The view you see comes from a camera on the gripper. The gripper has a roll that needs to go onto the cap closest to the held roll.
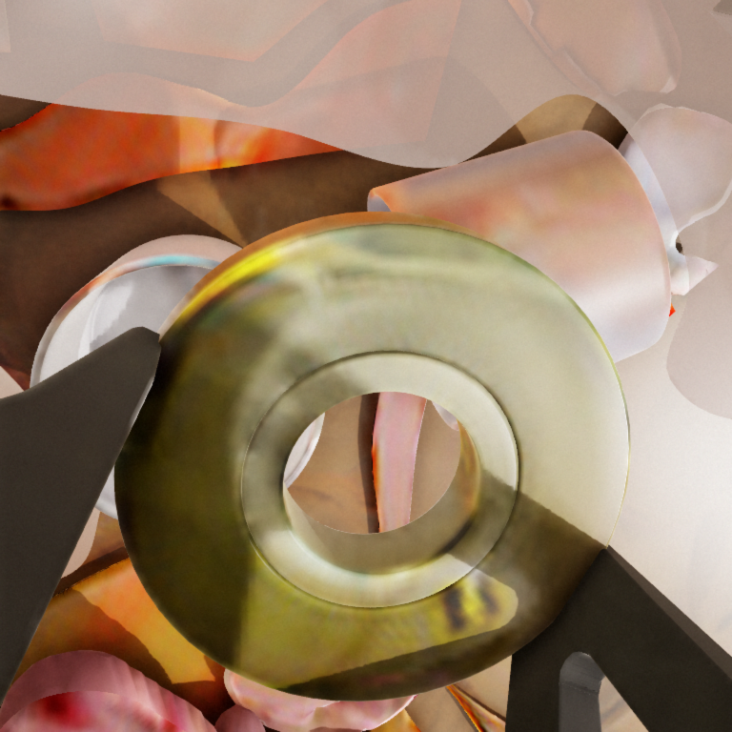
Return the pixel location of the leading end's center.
(370, 450)
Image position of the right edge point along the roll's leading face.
(599, 423)
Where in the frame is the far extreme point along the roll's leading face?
(384, 651)
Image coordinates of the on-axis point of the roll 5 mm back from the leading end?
(376, 468)
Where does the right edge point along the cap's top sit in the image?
(327, 384)
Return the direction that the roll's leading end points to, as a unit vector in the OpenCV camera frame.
[-0.14, -0.31, 0.94]
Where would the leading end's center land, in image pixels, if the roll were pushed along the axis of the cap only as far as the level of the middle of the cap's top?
(341, 379)
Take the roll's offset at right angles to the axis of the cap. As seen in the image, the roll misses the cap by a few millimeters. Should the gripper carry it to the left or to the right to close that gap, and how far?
To the left, 24.2 mm
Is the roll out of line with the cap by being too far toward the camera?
Yes
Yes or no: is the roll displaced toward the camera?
Yes
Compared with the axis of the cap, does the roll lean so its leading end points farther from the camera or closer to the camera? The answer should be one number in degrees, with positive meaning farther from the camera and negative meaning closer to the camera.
-1.9
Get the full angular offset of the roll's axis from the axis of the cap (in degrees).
1.9°
